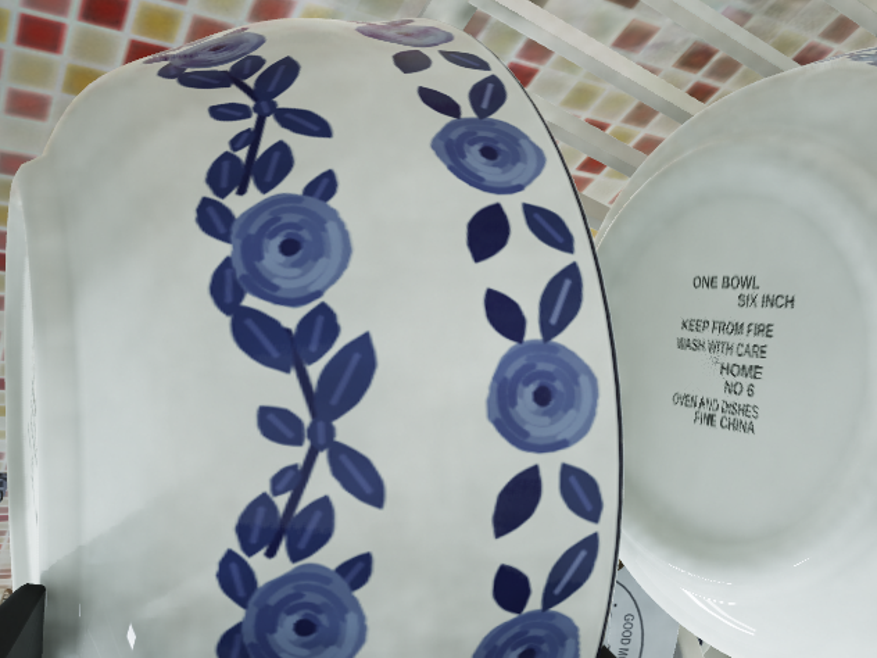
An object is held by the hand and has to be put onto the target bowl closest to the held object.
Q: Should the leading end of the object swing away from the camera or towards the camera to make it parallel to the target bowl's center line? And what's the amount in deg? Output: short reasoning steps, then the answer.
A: If it were straight, the object would be seen about 64° from end-on
It's seen about 65° from end-on
Its back end leans 65 - 64 = 1° away from the camera, so its leading end points towards the camera
Answer: away, 1°
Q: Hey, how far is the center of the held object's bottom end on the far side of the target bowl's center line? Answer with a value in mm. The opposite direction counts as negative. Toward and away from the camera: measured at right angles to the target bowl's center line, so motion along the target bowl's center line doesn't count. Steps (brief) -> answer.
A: Leading end at [381, 406], target bowl at [703, 359]
Gap along the axis ≈ 54.8 mm
Pushed straight on, it lands at [585, 415]
Its miss has a component of 114.4 px away from the camera
Scale that way ≈ 3.16 px/mm
Offset = 114.4 / 3.16 = 36.2 mm
Answer: 36.2
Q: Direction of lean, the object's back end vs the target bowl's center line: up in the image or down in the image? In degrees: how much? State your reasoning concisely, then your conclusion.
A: Leading end at [381, 406]
50 mm back along its center line: [131, 423]
If it were straight, that would be at [133, 396]
The difference has a component of 27.7 px down in the image
At about 5.55 px/mm, that's 27.7 / 5.55 = 5.0 mm
Its back end leans asin(5.0 / 50) = 6° that way, so its leading end points up in the image
Answer: down, 6°
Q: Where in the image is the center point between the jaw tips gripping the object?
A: [320, 641]
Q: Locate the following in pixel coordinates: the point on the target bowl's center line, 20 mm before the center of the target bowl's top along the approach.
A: [629, 352]
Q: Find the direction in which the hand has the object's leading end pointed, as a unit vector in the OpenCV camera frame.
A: [0.88, -0.02, 0.48]
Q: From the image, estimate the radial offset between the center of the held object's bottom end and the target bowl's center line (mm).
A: 38.8 mm
